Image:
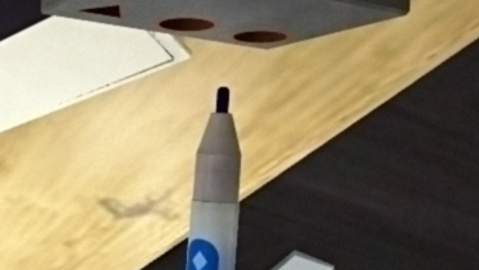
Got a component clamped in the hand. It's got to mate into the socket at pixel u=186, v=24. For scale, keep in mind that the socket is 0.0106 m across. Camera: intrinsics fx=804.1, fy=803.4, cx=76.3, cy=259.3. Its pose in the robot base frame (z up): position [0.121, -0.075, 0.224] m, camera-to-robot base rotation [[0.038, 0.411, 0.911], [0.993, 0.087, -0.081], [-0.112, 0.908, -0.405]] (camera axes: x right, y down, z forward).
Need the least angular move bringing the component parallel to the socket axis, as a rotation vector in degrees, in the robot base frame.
[0, -6, 0]
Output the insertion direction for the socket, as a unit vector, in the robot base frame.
[-0.46, -0.04, -0.88]
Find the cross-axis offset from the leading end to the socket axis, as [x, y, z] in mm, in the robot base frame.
[0.4, -7.7, 0.1]
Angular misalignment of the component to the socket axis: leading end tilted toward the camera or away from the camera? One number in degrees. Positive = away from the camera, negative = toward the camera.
-6
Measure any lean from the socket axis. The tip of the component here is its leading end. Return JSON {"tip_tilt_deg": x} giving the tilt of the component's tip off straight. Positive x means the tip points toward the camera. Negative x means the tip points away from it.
{"tip_tilt_deg": 6}
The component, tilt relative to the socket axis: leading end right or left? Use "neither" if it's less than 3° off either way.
neither
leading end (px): (223, 86)
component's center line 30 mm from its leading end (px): (212, 240)
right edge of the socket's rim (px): (214, 25)
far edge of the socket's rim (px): (186, 31)
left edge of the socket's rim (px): (159, 24)
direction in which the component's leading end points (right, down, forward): [0.04, -0.99, -0.17]
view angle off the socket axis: 77°
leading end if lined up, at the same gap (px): (183, 85)
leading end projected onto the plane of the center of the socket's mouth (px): (227, 25)
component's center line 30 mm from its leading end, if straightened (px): (215, 241)
